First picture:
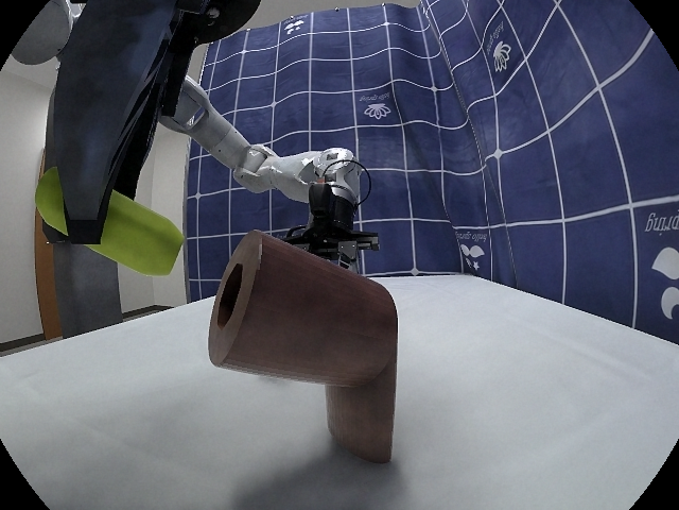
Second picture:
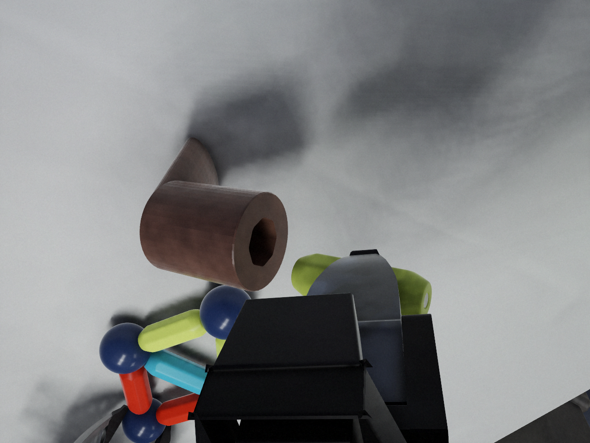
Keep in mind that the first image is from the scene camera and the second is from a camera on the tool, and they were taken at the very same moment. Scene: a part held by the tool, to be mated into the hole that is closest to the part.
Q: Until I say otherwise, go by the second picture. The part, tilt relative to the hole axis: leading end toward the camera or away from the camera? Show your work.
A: Leading end at (299, 273)
50 mm back along its center line: (420, 299)
If it were straight, that would be at (423, 299)
The difference has a component of 2.0 px toward the camera
At about 0.59 px/mm, that's 2.0 / 0.59 = 3.4 mm
Its back end leans asin(3.4 / 50) = 4° that way, so its leading end points away from the camera
So: away

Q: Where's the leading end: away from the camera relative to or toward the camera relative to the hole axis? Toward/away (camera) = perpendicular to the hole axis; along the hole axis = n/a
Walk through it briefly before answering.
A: The second picture: leading end at (299, 273), hole at (263, 242)
The first picture: leading end at (176, 256), hole at (228, 295)
Let g be the gap along the axis, d the offset away from the second picture's camera, and s the offset downward in the second picture
s ≈ 9.6 mm
In the second picture it looks 16.7 mm out along the axis: 0.85 g + 0.52 d - 0.01 s = 16.7
In the first picture it looks -5.8 mm across the axis (down is positive): 0.68 d - 0.74 s = -5.8
Solving: g = 18.6 mm, d = 1.9 mm
So: away
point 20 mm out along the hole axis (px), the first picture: (165, 272)
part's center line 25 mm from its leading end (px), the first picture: (108, 222)
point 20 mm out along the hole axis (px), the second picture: (305, 249)
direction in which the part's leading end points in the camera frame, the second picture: [-0.84, -0.12, 0.53]
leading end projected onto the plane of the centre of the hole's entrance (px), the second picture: (261, 264)
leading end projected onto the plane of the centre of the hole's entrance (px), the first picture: (229, 276)

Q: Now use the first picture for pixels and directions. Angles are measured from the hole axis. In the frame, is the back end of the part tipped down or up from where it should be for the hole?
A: up
